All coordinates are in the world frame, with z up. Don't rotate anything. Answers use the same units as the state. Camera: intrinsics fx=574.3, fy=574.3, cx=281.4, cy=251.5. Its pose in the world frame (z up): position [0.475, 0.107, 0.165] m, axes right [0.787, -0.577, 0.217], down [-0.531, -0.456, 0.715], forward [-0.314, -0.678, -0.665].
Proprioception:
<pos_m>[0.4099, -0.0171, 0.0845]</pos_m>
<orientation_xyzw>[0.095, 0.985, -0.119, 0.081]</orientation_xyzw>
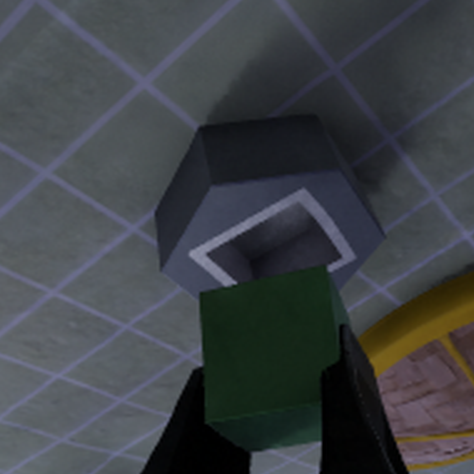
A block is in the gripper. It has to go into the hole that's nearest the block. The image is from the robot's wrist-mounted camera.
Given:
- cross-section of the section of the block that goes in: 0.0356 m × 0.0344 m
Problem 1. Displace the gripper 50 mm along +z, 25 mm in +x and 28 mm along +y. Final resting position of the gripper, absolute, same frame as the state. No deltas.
[0.4349, 0.0109, 0.1345]
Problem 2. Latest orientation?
[0.095, 0.985, -0.119, 0.081]
